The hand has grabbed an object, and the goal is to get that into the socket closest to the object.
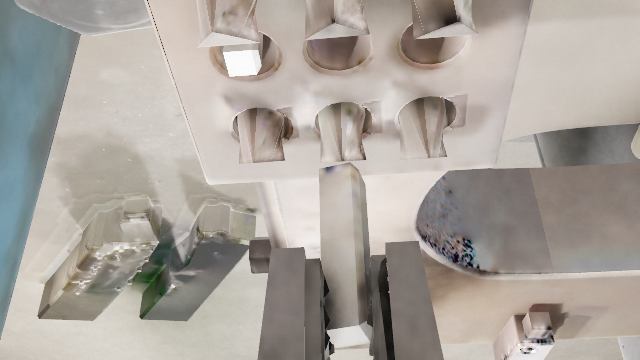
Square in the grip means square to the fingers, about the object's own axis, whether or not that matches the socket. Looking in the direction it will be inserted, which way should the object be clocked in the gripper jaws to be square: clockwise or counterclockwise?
Clockwise

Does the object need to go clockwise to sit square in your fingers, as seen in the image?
Yes
